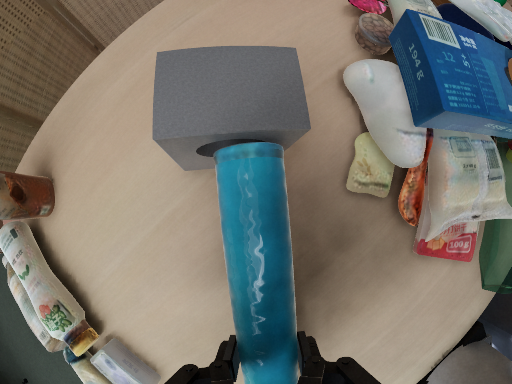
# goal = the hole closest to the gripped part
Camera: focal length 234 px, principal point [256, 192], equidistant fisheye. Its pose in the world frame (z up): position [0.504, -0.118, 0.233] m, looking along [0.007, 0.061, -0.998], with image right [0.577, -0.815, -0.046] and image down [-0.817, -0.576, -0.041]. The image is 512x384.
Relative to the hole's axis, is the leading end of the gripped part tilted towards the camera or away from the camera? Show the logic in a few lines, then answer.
If it were straight, the gripped part would be seen about 77° from end-on
It's seen about 79° from end-on
Its tail end leans 79 - 77 = 2° away from the camera, so its leading end points towards the camera
Final answer: towards
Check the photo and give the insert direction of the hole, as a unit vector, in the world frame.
[0.76, 0.65, 0.00]
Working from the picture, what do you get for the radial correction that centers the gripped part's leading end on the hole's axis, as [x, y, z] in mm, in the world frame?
[-6.7, 7.8, 0.1]
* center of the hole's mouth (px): [232, 149]
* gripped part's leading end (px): [248, 149]
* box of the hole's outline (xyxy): [196, 138, 269, 157]
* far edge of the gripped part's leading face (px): [247, 155]
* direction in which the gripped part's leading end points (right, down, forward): [-0.10, -1.00, 0.02]
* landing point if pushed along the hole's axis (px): [247, 147]
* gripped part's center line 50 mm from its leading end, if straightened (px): [255, 225]
